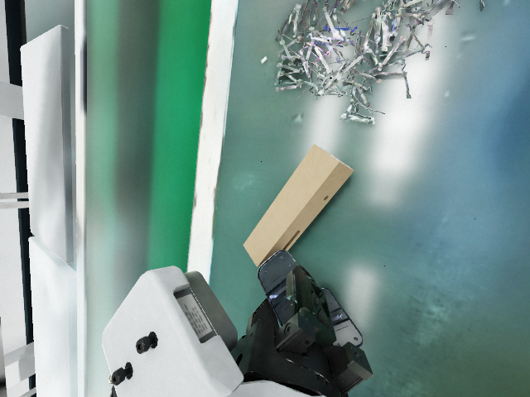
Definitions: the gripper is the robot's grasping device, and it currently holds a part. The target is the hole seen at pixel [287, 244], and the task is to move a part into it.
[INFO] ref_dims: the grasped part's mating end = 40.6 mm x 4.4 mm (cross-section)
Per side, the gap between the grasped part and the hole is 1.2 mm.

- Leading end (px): (269, 258)
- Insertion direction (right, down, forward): [-0.53, -0.63, 0.57]
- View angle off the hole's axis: 69.5°
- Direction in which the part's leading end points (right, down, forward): [-0.44, -0.56, 0.70]
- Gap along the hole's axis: 1.8 mm
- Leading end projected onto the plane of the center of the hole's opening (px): (268, 257)

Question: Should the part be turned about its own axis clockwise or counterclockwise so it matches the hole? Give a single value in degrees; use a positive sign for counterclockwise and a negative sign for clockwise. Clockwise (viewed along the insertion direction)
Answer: 23.6

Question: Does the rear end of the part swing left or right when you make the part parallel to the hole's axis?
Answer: Right

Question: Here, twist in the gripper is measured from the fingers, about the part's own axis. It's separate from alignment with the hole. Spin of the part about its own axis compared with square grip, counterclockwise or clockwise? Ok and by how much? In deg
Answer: Clockwise, 15.4°

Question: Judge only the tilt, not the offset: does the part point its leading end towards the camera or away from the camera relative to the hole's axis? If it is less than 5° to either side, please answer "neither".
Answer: Away

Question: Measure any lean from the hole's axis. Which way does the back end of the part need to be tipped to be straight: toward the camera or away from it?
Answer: The back end needs to be tipped away from the camera.
